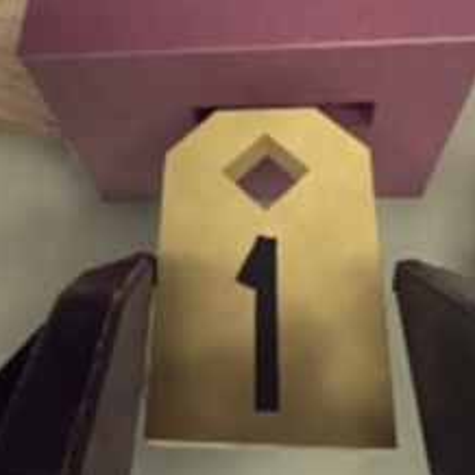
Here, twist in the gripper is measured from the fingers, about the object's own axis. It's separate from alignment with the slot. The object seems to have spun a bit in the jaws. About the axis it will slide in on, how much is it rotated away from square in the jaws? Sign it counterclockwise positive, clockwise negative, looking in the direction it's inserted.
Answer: 6°
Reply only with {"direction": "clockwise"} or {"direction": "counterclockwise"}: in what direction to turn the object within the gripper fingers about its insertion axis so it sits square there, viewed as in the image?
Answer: {"direction": "clockwise"}
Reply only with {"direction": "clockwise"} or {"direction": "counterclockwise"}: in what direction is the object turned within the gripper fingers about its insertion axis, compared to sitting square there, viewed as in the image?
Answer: {"direction": "counterclockwise"}
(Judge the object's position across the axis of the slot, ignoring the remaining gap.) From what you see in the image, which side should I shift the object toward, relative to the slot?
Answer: The right
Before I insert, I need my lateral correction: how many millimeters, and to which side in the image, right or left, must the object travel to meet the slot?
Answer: 3.2 mm, right
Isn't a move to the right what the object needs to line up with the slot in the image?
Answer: Yes
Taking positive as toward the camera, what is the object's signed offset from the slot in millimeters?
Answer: +10.6 mm
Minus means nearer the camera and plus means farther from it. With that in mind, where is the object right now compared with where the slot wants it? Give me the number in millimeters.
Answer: -10.6 mm
